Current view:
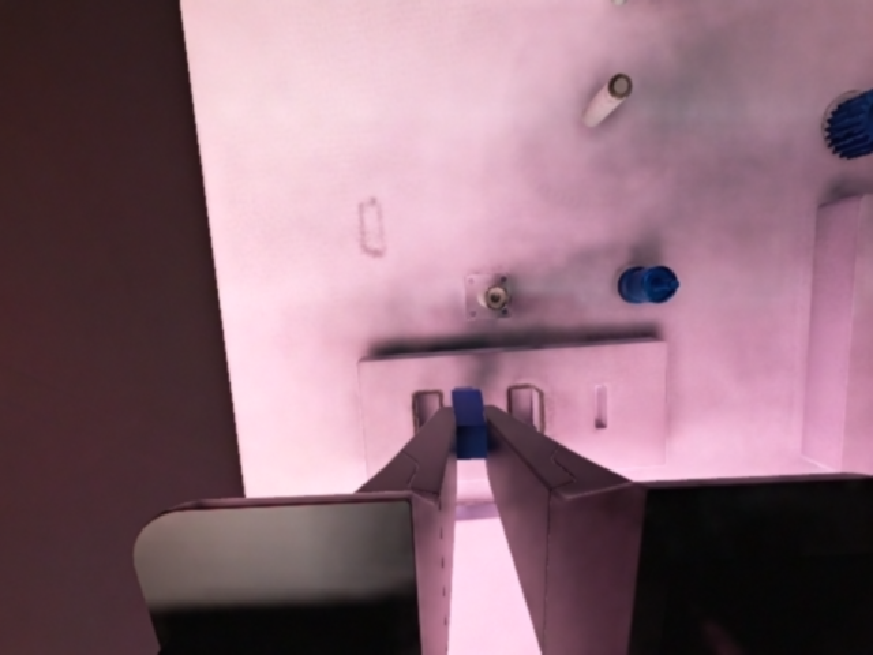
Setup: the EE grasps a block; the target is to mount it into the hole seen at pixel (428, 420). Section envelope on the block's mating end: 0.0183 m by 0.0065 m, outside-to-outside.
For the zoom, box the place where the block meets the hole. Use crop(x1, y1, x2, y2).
crop(390, 300, 540, 450)
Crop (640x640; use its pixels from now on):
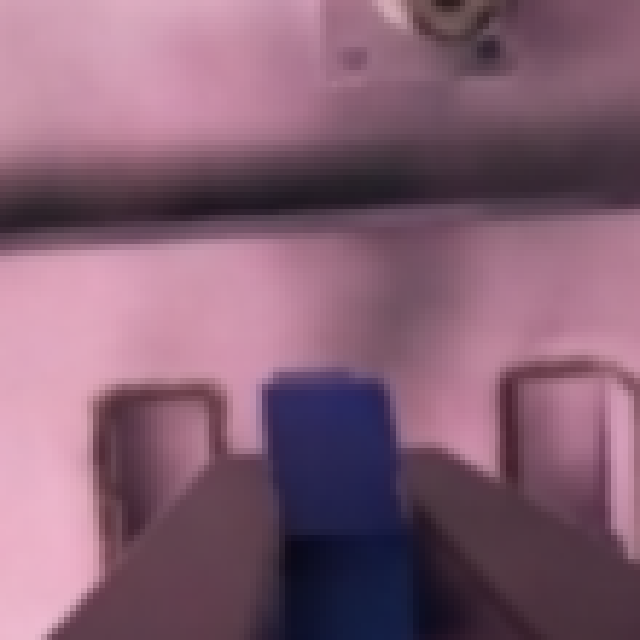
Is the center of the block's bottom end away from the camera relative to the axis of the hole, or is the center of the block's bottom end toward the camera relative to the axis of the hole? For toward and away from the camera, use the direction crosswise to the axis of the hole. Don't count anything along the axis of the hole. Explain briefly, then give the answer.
Leading end at (314,478), hole at (165,514)
Gap along the axis ≈ 7.4 mm
Pushed straight in, it lands at (304,448)
Its miss has a component of 40.8 px toward the camera
Scale that way ≈ 10.98 px/mm
Offset = 40.8 / 10.98 = 3.7 mm
Answer: toward
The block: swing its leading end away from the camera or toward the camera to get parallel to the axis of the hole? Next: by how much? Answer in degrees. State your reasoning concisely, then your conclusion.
Leading end at (314,478)
20 mm back along its center line: (338,570)
If it were straight, that would be at (347,581)
The difference has a component of 12.1 px toward the camera
At about 13.84 px/mm, that's 12.1 / 13.84 = 0.9 mm
Its back end leans asin(0.9 / 20) = 3° that way, so its leading end points away from the camera
Answer: 3° toward
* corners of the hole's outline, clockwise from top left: (107,402), (209,395), (222,623), (122,630)
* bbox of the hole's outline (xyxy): [107, 395, 222, 630]
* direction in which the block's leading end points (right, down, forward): [0.00, -0.07, 1.00]
